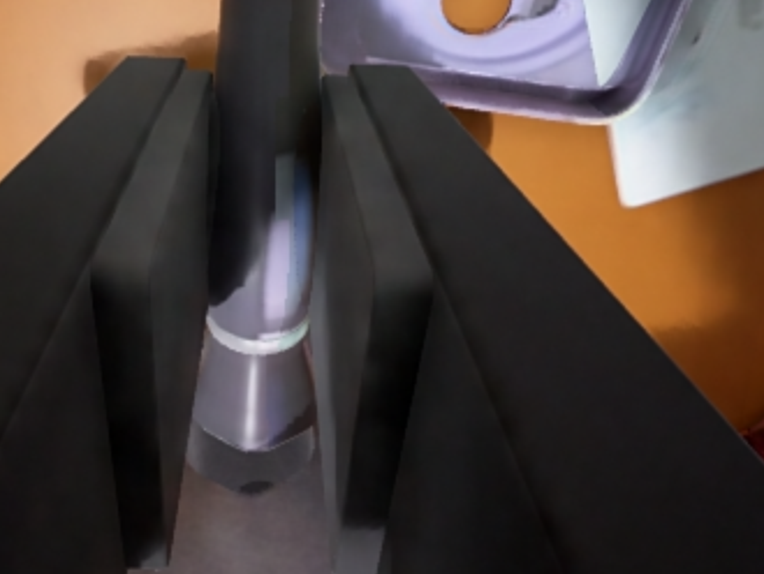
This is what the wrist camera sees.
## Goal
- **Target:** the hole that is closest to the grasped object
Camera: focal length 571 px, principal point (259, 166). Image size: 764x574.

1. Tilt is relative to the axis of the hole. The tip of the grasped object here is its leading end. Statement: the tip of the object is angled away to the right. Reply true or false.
false
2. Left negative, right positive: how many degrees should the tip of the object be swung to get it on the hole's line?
5°
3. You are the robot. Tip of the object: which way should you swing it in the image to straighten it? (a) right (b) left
a
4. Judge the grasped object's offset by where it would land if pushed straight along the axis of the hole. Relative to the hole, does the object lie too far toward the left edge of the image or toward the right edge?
It lies too far toward the right edge.
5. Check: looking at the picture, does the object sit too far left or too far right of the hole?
Too far right
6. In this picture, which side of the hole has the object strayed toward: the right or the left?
It has strayed toward the right.
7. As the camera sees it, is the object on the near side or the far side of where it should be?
the near side
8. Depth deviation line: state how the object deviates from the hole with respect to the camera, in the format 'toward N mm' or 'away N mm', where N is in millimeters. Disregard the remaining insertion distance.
toward 2.2 mm
